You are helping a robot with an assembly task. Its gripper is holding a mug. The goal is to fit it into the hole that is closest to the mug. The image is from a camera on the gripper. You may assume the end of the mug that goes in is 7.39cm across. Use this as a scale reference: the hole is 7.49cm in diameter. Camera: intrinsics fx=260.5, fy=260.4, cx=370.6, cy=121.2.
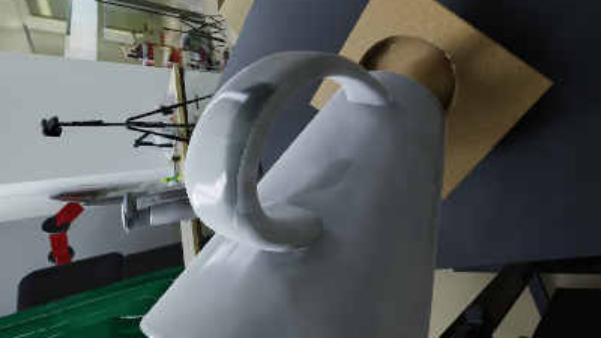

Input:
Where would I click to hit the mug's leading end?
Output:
(389, 119)
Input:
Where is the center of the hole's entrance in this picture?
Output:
(403, 89)
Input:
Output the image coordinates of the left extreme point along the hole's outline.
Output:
(352, 87)
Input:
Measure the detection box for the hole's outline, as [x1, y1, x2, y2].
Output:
[353, 34, 457, 138]
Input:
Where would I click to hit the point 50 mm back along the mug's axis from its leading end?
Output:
(361, 183)
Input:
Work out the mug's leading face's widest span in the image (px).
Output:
114 px
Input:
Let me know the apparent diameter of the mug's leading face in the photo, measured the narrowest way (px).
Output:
83 px
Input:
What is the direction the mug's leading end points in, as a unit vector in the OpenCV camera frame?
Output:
[0.32, -0.64, 0.70]
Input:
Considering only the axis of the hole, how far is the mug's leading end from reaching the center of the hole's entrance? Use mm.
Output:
Can't tell exactly from nearly end-on: about 16 to 36 mm. A side view would settle it.
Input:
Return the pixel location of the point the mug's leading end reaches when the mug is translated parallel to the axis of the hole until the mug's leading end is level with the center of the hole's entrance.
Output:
(394, 109)
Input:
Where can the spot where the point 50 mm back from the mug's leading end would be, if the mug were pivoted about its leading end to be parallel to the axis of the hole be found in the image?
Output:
(373, 147)
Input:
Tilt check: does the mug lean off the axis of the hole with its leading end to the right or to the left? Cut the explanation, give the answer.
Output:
right
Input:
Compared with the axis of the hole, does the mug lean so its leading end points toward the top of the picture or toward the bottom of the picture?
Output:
up
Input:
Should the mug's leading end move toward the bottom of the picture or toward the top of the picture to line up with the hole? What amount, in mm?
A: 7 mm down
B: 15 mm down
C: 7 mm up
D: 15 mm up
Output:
D
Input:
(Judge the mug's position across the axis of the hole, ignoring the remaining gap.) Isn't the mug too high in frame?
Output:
No
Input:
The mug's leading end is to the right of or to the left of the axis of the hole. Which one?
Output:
left
